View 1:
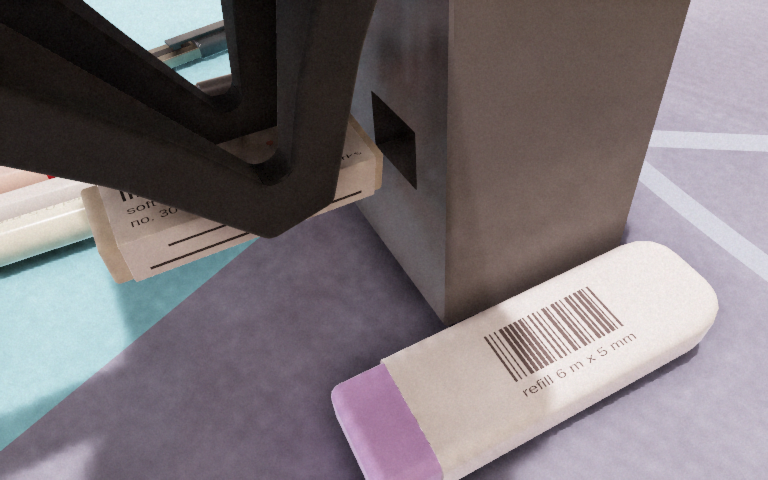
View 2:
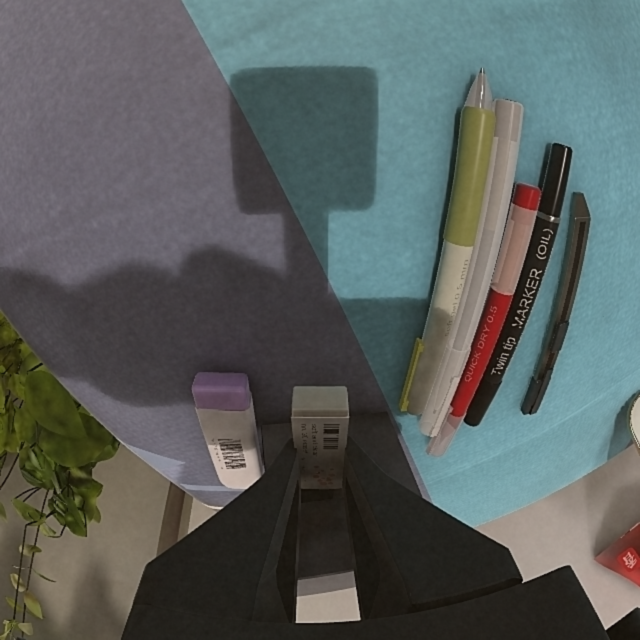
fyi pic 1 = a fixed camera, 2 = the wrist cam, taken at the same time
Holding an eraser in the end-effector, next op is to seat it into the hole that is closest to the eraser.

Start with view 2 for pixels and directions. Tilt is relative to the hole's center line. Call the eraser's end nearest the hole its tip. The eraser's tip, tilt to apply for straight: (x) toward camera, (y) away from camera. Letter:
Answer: x

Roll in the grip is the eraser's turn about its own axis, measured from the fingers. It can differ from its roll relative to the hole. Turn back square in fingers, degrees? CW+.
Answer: -2°

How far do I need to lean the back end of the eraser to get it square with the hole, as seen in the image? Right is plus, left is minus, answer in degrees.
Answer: 3°

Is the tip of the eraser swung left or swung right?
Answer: It's swung right.

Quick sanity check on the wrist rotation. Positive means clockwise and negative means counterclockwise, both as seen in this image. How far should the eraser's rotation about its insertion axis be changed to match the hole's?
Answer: -11°

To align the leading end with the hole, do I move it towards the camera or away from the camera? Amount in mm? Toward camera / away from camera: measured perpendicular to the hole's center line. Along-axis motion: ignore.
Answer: towards, 0.2 mm
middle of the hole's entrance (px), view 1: [393, 139]
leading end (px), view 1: [365, 147]
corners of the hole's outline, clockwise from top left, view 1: [370, 89], [415, 132], [416, 191], [375, 145]
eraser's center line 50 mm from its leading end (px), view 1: [103, 235]
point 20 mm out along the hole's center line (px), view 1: [299, 168]
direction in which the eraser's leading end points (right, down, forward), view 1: [0.87, -0.35, 0.34]
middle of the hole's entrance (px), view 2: [318, 486]
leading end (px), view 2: [320, 479]
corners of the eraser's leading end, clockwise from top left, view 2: [301, 469], [339, 469], [340, 489], [300, 489]
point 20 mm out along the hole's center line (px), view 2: [321, 462]
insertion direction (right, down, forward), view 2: [-0.05, 0.83, 0.56]
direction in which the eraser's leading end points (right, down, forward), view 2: [0.00, 0.81, 0.58]
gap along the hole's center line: 6.1 mm
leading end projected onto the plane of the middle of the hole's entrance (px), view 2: [319, 486]
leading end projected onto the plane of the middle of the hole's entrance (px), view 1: [392, 138]

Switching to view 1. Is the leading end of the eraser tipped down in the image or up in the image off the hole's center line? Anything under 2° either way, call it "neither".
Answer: neither

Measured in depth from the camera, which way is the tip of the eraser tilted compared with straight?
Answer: Away from the camera

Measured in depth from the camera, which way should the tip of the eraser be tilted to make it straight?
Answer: Toward the camera
